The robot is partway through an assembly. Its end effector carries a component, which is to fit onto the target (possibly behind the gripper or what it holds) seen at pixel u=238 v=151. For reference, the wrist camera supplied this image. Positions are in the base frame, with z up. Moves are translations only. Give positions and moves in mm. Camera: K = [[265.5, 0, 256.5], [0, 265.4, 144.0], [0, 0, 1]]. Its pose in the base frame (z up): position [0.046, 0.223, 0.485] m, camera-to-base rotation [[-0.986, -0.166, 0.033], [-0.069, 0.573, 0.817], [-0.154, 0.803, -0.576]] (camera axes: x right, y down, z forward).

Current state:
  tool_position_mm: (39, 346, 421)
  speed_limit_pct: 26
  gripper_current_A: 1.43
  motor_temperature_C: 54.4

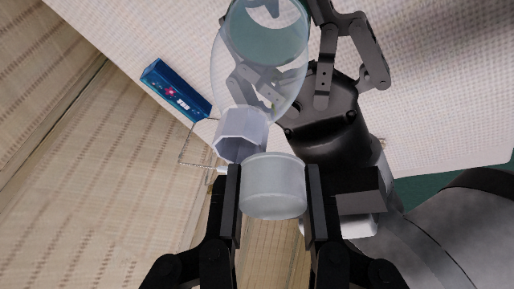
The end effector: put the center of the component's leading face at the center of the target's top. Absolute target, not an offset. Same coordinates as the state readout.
(58, 339, 418)
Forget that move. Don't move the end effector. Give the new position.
(39, 346, 421)
